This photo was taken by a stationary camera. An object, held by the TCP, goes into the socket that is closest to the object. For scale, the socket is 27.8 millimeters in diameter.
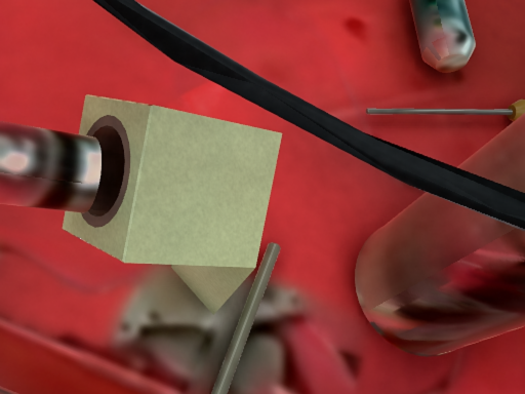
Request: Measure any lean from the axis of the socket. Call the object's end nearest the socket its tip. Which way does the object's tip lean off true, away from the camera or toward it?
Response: Toward

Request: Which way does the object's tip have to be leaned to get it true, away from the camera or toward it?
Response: Away

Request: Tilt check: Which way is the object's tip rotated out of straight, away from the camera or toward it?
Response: The tip is rotated 9° toward the camera.

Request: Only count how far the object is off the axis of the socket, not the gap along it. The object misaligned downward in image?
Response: Yes
